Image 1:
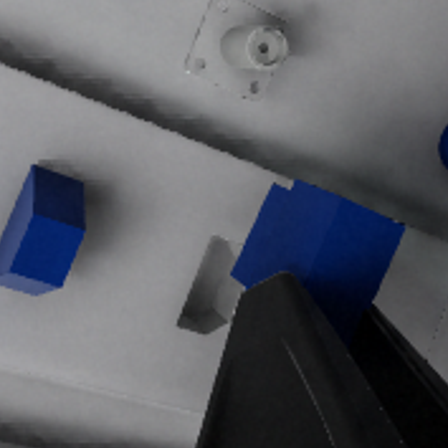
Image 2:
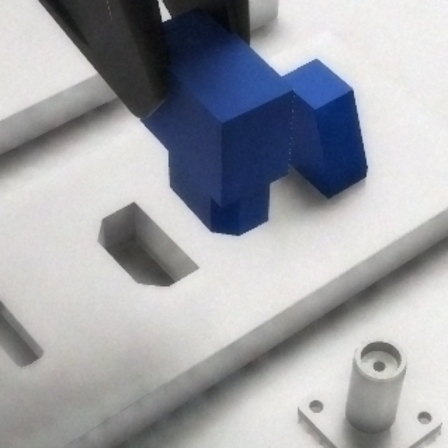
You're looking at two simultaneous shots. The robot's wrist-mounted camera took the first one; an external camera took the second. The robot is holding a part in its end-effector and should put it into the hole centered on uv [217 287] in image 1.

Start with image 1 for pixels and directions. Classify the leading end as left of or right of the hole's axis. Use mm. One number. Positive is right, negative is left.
2.3
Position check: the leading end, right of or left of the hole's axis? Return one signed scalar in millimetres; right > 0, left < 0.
2.3
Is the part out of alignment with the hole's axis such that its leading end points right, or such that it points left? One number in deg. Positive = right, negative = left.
0
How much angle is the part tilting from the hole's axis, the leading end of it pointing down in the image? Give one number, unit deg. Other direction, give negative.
0
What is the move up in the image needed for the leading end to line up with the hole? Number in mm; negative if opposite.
-14.6
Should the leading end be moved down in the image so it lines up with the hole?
Yes
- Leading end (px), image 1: (272, 237)
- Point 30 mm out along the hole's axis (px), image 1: (278, 337)
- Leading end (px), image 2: (213, 197)
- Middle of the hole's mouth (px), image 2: (142, 247)
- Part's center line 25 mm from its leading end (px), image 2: (213, 70)
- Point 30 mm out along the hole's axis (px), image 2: (134, 116)
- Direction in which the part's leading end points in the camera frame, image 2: [-0.06, 0.61, 0.79]
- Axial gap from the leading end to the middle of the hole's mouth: 22.1 mm
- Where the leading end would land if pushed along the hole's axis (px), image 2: (212, 289)
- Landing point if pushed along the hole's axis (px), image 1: (227, 212)
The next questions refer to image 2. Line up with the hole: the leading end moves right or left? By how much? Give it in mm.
Left, 11.5 mm
